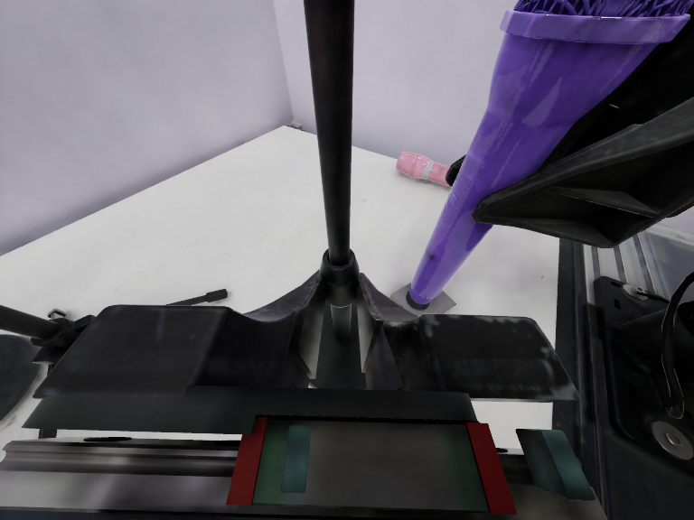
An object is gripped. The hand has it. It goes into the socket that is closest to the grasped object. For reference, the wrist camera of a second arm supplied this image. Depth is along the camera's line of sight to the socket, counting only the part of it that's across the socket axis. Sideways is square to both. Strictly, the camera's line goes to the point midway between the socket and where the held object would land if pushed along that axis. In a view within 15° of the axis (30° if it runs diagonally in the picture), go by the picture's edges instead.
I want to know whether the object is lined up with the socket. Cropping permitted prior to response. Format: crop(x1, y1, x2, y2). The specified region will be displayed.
crop(390, 220, 490, 320)
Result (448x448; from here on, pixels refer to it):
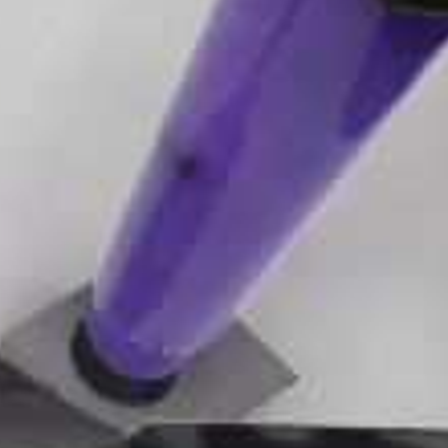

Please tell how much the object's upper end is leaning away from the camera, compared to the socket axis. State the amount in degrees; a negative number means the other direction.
-0.4

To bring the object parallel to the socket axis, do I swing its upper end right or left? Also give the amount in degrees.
0.2° right

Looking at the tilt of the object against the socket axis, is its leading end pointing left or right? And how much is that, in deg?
0.2° right

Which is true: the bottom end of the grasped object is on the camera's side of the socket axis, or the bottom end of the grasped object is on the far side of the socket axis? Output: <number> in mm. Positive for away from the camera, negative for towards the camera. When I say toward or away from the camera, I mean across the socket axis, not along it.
5

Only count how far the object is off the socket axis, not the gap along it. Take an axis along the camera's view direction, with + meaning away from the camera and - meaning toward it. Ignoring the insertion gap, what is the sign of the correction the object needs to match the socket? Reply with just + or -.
-
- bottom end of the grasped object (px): (135, 335)
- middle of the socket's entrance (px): (123, 356)
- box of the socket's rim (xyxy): [69, 309, 177, 406]
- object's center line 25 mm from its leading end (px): (166, 283)
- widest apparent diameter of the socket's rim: 114 px
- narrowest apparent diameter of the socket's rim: 89 px
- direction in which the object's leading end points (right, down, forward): [0.00, 0.61, 0.80]
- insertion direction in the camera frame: [0.00, 0.61, 0.79]
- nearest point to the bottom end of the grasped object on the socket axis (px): (128, 348)
